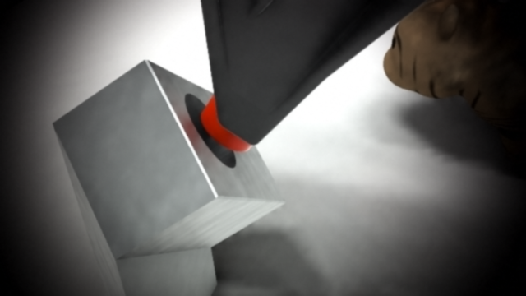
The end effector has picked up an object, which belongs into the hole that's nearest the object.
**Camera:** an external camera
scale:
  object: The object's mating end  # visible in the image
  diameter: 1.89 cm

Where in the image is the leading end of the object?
(225, 131)
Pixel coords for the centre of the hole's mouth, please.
(211, 130)
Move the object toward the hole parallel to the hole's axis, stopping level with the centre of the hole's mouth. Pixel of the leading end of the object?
(214, 138)
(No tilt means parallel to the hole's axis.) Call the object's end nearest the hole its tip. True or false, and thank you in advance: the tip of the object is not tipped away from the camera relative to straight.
False
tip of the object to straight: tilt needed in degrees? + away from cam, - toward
-13.8°
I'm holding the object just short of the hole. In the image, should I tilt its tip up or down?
Up
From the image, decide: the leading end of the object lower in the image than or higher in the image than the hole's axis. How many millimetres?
2.3 mm lower
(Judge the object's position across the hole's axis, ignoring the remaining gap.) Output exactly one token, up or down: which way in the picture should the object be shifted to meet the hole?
up
